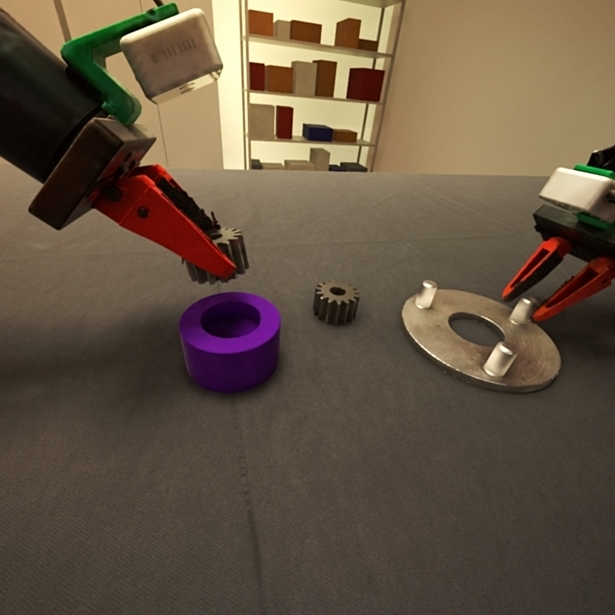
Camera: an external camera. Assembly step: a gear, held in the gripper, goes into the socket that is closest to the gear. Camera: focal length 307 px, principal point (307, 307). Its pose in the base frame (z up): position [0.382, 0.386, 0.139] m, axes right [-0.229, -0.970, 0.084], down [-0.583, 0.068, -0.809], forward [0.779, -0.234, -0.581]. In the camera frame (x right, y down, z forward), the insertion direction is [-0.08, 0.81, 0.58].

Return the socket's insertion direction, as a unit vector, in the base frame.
[0.00, 0.00, -1.00]
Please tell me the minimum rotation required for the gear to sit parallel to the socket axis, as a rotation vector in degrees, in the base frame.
[9, -6, 0]
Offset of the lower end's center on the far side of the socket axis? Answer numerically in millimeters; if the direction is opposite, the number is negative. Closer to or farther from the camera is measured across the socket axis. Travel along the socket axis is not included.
23
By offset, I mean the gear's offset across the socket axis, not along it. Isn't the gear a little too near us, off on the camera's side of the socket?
No
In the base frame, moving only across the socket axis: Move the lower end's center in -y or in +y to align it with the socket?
-y
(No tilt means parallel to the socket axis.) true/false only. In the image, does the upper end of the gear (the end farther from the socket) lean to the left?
true
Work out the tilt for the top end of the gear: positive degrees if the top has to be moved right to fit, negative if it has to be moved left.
+9°
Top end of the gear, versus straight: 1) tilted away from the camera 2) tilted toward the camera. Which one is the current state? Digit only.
1
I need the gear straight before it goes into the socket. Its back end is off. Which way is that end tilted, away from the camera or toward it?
Away from the camera.
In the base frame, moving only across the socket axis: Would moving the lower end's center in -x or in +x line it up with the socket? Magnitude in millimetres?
23 mm -x
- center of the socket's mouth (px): (231, 318)
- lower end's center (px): (220, 271)
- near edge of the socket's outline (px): (233, 337)
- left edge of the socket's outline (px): (199, 321)
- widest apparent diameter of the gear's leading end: 60 px
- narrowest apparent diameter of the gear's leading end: 23 px
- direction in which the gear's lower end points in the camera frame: [0.09, 0.85, 0.52]
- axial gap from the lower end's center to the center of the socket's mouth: 26 mm
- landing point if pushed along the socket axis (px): (222, 301)
